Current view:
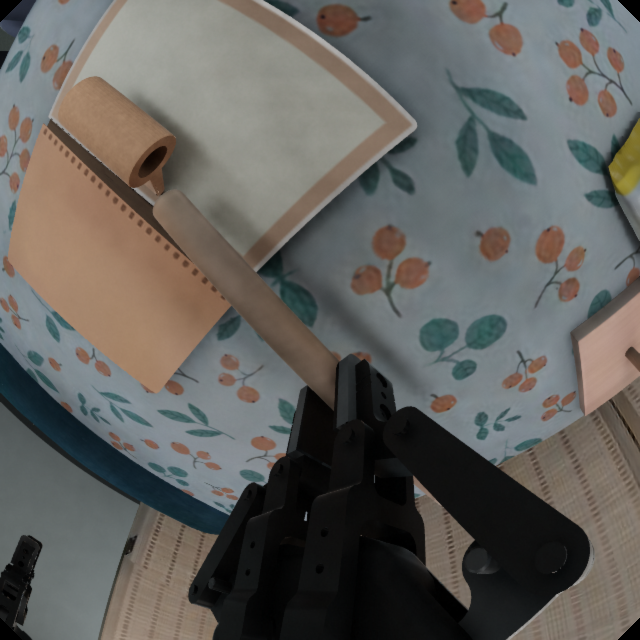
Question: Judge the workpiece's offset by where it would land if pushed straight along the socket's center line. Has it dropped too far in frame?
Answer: Yes
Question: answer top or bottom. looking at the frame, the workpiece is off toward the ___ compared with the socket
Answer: bottom
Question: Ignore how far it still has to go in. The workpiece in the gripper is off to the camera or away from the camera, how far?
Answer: To the camera, 4 mm.
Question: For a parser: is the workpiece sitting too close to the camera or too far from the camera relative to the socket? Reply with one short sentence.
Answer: It is too close to the camera.
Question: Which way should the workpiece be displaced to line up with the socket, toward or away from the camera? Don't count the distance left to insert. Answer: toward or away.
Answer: away
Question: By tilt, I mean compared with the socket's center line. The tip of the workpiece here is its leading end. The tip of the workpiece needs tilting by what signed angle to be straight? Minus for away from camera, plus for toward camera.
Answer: +15°
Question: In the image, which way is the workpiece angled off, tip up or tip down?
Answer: Tip up
